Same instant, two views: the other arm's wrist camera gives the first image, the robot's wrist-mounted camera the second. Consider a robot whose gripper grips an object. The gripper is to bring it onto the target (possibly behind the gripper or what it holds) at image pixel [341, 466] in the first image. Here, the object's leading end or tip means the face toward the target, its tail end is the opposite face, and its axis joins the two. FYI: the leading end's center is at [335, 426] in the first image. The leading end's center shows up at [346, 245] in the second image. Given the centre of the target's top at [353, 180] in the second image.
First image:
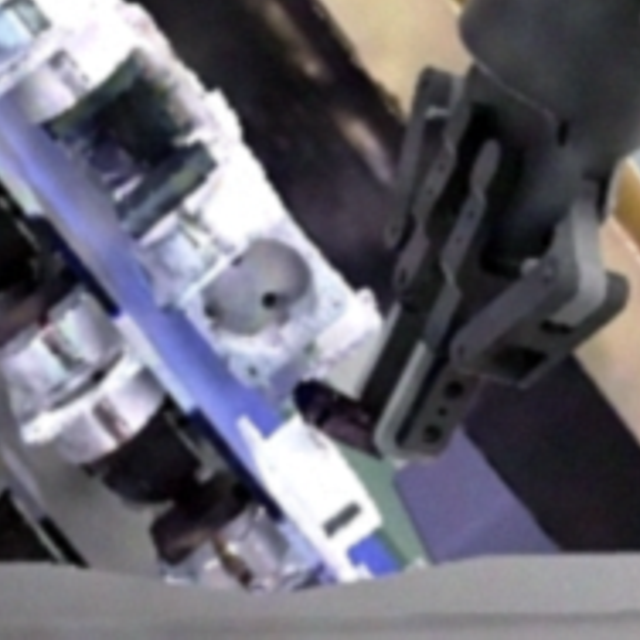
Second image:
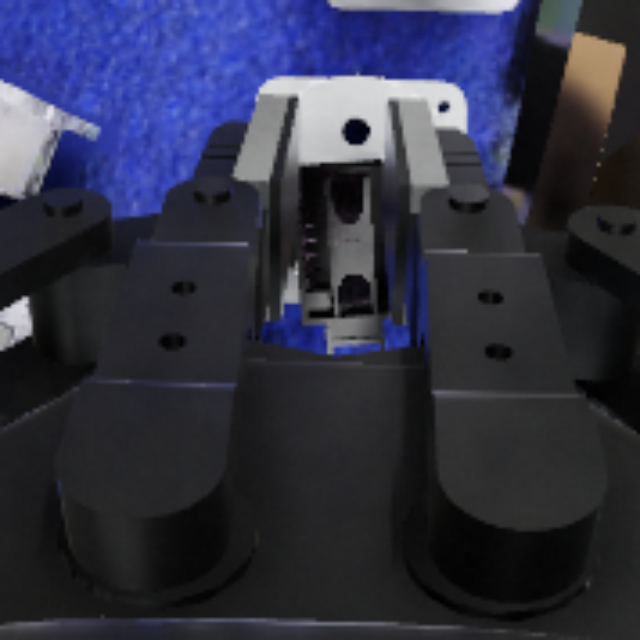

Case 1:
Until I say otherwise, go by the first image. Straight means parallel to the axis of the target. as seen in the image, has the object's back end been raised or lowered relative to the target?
it's been raised.
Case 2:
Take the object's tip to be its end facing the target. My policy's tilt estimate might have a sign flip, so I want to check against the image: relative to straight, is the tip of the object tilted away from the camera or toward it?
The tip is tilted away from the camera.
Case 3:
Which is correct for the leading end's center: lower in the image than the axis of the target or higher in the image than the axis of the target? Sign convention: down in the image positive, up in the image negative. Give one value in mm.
-10.3
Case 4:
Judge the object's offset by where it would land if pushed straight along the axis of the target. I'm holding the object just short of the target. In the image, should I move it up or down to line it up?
down
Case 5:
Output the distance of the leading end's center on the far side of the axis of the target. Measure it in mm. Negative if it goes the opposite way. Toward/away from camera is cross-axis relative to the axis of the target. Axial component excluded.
-7.3
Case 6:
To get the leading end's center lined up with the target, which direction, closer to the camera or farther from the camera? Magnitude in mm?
7.3 mm farther
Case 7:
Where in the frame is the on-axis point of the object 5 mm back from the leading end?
[345, 414]
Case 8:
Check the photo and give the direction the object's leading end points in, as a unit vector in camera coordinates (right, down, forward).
[-0.60, 0.79, 0.09]
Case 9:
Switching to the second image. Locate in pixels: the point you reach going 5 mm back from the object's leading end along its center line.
[346, 252]
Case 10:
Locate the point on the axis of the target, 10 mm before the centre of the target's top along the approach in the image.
[351, 173]
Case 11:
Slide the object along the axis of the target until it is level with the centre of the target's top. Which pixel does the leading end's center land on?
[348, 247]
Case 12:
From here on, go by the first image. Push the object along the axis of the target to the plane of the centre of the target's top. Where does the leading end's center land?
[319, 439]
